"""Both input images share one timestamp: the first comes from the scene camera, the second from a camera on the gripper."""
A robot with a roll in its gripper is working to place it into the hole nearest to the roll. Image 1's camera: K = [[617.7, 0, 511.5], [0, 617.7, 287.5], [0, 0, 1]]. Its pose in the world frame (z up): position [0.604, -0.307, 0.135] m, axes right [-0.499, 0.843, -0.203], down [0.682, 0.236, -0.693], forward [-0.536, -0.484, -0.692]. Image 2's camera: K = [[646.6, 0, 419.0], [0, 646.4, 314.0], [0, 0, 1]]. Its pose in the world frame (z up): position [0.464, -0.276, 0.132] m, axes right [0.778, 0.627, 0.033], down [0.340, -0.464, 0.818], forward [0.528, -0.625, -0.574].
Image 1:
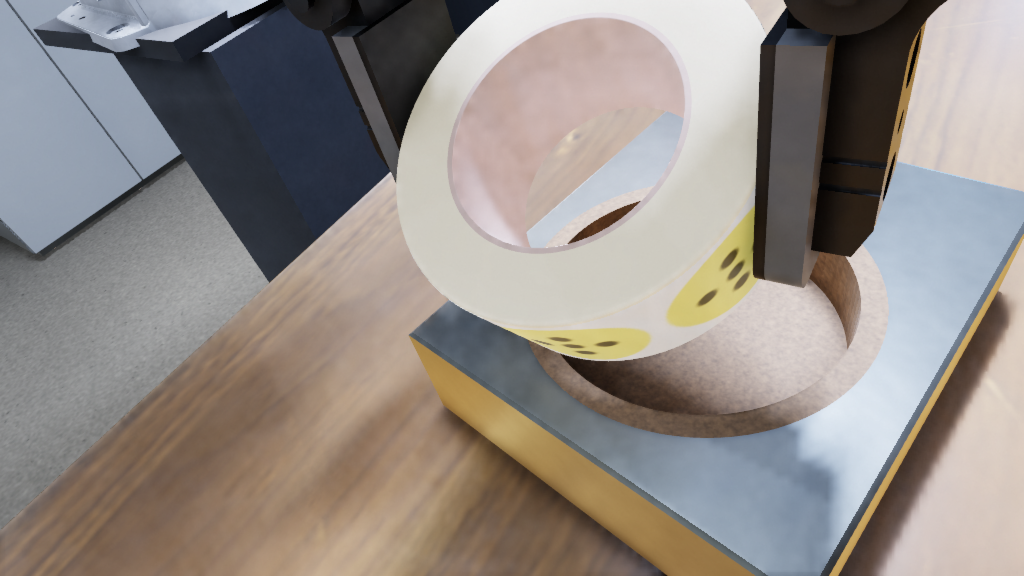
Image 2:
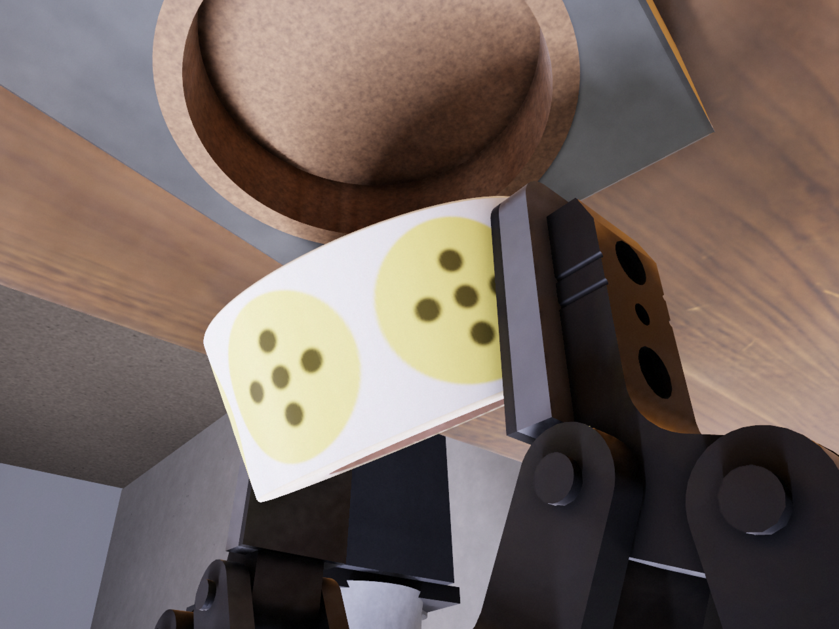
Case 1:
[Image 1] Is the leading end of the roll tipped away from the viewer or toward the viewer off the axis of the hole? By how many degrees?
away, 26°
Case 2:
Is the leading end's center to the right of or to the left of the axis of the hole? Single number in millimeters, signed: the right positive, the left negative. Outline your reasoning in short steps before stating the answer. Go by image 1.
Leading end at (615, 198), hole at (690, 285)
Gap along the axis ≈ 30.0 mm
Pushed straight in, it lands at (627, 303)
Its miss has a component of 64.3 px to the left
Scale that way ≈ 4.54 px/mm
Offset = 64.3 / 4.54 = 14.2 mm
=> -14.2
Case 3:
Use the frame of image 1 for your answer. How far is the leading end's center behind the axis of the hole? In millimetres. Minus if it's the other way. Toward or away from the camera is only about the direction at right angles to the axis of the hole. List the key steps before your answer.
Image 1: leading end at (615, 198), hole at (690, 285)
Image 2: leading end at (378, 287), hole at (371, 113)
Let g be the gap along the axis, d the offset away from image 1's camera, and s the offset to the right in image 1
s ≈ -14.1 mm
In image 1 it looks 16.8 mm out along the axis: 0.7 g + 0.72 d + 0.05 s = 16.8
In image 2 it looks 1.8 mm across the axis (right is positive): -0.98 d + 0.19 s = 1.8
Solving: g = 29.7 mm, d = -4.6 mm
=> -4.6
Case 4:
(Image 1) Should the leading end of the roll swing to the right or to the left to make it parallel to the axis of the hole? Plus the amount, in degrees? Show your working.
Leading end at (615, 198)
20 mm back along its center line: (576, 151)
If it were straight, that would be at (605, 105)
The difference has a component of 29.9 px to the left
At about 6.0 px/mm, that's 29.9 / 6.0 = 5.0 mm
Its tail end leans asin(5.0 / 20) = 14° that way, so its leading end points to the right
=> left, 14°
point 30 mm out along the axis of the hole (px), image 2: (369, 232)
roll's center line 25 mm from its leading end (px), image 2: (431, 416)
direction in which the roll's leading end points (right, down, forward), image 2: [-0.38, -0.90, 0.20]
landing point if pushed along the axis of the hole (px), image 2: (378, 173)
